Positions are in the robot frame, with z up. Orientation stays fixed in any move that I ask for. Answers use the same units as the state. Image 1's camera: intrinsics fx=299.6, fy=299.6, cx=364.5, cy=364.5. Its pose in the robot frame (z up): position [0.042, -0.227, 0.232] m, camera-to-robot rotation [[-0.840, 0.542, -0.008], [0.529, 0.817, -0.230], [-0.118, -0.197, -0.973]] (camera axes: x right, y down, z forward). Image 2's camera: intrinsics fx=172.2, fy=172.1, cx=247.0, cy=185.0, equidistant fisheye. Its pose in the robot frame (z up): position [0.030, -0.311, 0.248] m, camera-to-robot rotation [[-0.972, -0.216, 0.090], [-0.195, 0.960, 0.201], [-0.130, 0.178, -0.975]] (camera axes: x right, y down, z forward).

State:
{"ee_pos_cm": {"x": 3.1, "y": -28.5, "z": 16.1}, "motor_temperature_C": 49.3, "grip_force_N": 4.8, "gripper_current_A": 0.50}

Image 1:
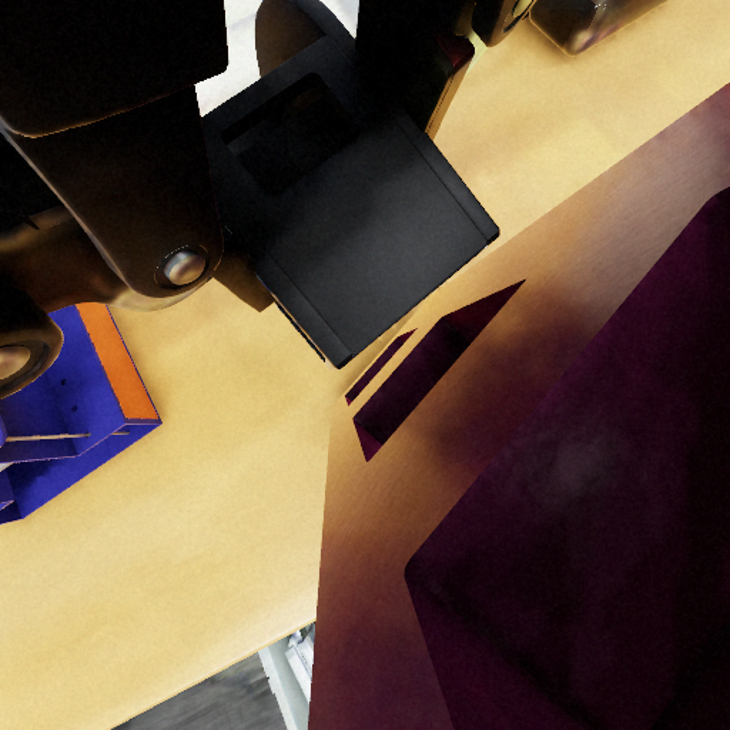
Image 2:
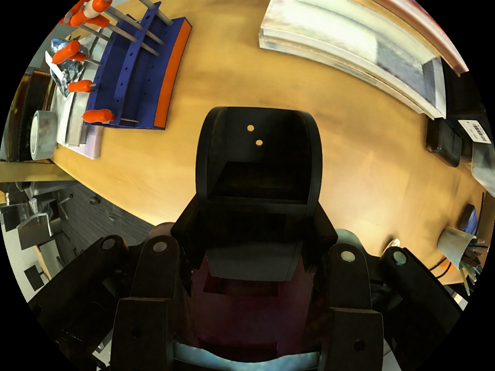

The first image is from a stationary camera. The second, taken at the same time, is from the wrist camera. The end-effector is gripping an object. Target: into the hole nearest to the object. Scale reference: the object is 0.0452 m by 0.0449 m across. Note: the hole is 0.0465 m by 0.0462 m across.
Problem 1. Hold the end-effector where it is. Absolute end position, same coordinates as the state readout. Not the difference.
{"x": 3.1, "y": -28.5, "z": 16.1}
